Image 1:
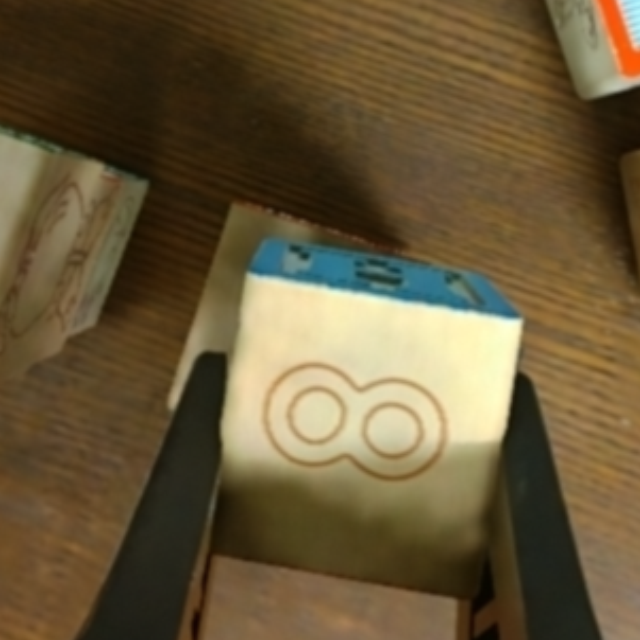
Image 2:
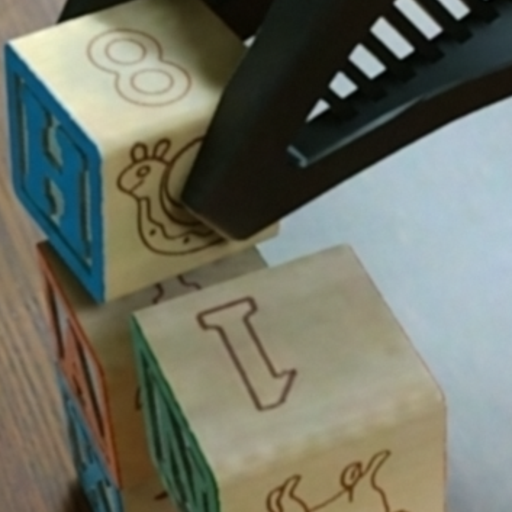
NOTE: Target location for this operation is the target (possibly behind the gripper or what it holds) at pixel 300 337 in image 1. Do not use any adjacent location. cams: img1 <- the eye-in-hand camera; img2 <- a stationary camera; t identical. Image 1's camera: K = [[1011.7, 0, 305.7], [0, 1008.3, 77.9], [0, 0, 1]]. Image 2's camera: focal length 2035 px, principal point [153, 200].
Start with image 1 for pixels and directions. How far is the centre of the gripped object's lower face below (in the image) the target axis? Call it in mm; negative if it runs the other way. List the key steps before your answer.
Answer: Leading end at [356, 366], target at [300, 337]
Gap along the axis ≈ 3.0 mm
Pushed straight on, it lands at [355, 363]
Its miss has a component of 26.0 px toward the bottom of the picture
Scale that way ≈ 7.51 px/mm
Offset = 26.0 / 7.51 = 3.5 mm
Answer: +3.5
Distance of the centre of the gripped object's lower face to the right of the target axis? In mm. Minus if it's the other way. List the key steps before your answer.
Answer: Leading end at [356, 366], target at [300, 337]
Gap along the axis ≈ 3.0 mm
Pushed straight on, it lands at [355, 363]
Its miss has a component of 54.8 px right
Scale that way ≈ 7.33 px/mm
Offset = 54.8 / 7.33 = 7.5 mm
Answer: +7.5
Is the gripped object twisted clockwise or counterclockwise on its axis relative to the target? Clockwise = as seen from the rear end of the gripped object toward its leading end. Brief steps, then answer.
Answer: Across its leading end, its midline runs from [247, 347] to [465, 385]
Matched to the target, that would run from [251, 332] to [461, 400]
So it's rolled about 8° counterclockwise
Answer: Counterclockwise
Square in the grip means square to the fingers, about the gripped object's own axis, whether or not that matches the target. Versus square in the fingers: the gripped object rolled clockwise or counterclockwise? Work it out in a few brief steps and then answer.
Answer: Across its leading end, its midline runs from [247, 347] to [465, 385]
Square in the fingers, that would run from [246, 357] to [466, 375]
So it's rolled about 5° clockwise
Answer: Clockwise
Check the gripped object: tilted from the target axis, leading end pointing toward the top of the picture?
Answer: Yes
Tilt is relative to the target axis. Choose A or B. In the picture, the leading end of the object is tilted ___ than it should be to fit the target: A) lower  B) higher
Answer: B
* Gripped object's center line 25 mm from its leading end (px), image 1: [361, 422]
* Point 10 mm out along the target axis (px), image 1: [298, 345]
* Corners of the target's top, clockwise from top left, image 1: [233, 198], [434, 263], [369, 480], [164, 412]
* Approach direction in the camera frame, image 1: [0.02, 0.14, 0.99]
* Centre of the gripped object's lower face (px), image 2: [143, 217]
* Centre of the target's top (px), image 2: [159, 268]
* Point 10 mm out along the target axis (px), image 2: [153, 220]
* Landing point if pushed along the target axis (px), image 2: [145, 231]
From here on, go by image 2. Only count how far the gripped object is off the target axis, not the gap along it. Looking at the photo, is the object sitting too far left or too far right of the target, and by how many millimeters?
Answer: Too far left, 1.3 mm
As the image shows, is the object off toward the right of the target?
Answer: No
